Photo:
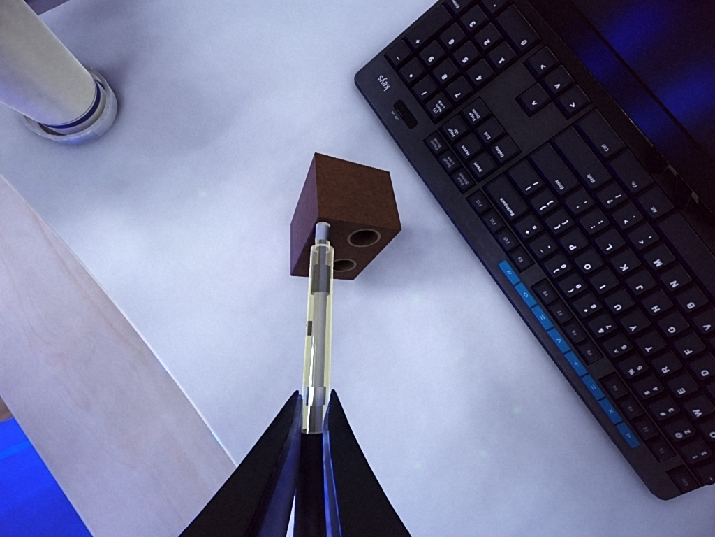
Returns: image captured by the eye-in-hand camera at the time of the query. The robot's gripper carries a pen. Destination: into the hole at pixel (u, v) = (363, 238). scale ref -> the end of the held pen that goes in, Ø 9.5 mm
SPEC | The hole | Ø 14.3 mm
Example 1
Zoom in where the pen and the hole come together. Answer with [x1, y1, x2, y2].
[190, 120, 380, 310]
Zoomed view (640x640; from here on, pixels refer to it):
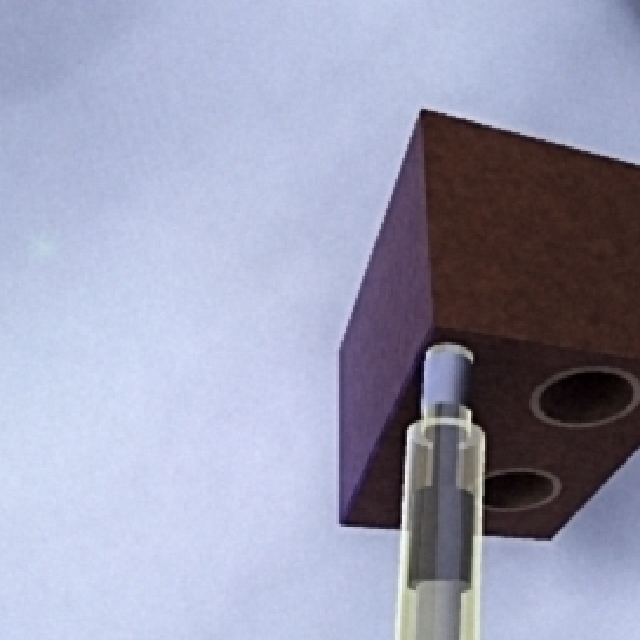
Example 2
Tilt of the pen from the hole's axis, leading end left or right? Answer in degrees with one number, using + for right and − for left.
5.8
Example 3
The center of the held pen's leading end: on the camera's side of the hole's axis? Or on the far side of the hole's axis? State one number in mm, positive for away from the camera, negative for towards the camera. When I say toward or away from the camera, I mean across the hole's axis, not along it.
-17.3
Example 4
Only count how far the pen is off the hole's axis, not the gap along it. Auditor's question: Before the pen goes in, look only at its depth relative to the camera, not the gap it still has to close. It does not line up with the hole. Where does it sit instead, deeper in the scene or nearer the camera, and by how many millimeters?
Nearer the camera, 17.3 mm
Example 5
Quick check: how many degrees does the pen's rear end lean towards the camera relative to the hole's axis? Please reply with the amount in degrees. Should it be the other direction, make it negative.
-4.4
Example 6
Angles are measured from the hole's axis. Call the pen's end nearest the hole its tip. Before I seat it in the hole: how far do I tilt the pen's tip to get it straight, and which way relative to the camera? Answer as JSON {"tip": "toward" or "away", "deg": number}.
{"tip": "away", "deg": 4.4}
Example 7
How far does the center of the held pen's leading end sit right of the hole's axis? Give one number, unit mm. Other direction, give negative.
-18.3
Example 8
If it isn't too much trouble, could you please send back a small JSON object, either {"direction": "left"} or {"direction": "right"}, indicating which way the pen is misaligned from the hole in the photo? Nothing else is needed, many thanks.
{"direction": "left"}
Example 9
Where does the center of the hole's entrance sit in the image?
[586, 398]
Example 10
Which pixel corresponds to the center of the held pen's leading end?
[449, 355]
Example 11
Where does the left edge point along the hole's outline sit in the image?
[538, 403]
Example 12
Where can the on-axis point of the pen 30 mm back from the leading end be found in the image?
[439, 578]
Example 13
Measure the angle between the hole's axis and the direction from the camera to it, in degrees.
58.5°
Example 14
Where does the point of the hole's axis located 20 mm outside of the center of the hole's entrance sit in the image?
[603, 520]
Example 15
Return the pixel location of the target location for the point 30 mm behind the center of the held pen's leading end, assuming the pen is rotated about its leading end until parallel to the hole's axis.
[463, 570]
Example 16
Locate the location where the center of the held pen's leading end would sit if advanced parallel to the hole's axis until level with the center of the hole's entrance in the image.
[448, 342]
